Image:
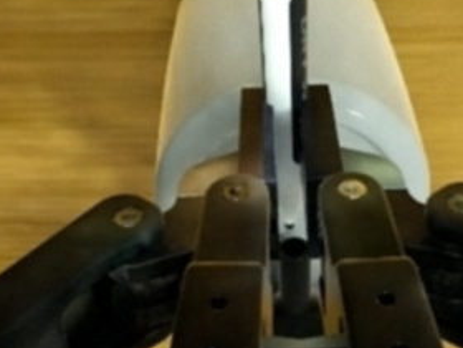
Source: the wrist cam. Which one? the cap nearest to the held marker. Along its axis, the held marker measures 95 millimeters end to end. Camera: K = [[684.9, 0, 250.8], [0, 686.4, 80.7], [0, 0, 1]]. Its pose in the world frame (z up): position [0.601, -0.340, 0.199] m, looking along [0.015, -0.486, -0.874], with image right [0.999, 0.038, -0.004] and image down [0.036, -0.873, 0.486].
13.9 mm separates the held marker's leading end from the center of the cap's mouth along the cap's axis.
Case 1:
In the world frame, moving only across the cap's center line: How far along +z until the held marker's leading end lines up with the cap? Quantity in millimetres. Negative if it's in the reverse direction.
-8
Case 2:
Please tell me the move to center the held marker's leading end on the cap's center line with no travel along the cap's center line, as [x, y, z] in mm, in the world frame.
[1.1, 0.0, -8.0]
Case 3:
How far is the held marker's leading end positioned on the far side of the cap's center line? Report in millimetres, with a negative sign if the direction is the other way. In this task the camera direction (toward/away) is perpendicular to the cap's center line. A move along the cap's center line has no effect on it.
-8
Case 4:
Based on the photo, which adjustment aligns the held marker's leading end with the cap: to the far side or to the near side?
far side
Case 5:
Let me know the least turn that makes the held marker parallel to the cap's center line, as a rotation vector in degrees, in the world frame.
[-9, -1, 0]
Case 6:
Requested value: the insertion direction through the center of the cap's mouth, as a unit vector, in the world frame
[0.10, -1.00, 0.01]
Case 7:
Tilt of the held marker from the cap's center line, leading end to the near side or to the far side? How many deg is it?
far side, 9°
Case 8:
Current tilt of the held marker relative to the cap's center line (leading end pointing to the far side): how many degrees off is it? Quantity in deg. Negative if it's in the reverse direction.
9
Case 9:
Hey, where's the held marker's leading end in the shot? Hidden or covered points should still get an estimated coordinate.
[289, 229]
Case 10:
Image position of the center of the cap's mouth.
[293, 247]
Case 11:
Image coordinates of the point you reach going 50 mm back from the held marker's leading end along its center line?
[285, 82]
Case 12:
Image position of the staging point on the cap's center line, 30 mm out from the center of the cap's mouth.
[290, 163]
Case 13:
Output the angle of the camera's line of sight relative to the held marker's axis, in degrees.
41°
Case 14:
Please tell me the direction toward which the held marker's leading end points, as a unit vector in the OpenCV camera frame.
[0.05, 0.80, 0.60]
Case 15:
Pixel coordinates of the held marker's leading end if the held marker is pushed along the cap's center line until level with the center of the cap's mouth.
[291, 267]
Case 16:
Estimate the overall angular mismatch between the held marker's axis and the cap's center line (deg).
9°
